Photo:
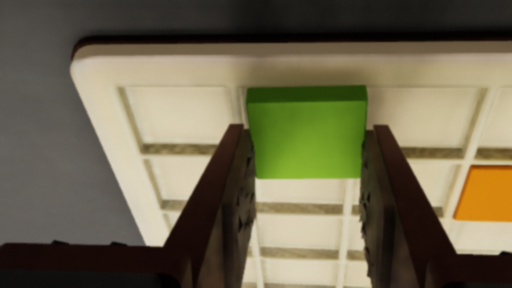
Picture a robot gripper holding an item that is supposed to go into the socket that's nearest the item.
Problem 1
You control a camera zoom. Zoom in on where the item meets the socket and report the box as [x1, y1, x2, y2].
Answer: [170, 0, 440, 270]
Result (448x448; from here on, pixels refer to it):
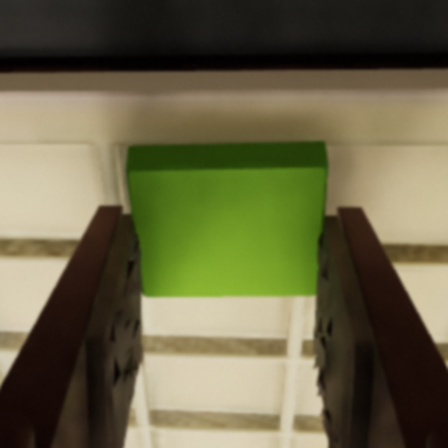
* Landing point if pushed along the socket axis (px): (229, 186)
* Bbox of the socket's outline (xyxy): [111, 142, 307, 262]
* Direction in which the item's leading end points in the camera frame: [0.06, -0.72, 0.69]
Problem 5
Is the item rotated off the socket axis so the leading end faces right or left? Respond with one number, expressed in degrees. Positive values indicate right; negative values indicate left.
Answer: -1.3
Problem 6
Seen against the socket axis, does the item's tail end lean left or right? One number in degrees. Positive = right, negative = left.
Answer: 1.3
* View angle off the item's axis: 44.9 deg
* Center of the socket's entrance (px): (209, 206)
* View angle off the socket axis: 50.0 deg
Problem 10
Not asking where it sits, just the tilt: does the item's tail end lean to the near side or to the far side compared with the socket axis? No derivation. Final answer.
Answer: Near side
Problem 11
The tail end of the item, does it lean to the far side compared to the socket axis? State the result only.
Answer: No
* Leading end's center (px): (228, 213)
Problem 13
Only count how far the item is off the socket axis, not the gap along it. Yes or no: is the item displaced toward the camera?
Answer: Yes
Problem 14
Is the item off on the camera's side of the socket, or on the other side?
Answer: the camera's side
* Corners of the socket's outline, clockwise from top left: (111, 142), (307, 145), (296, 262), (126, 257)
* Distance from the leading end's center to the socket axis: 5.3 mm
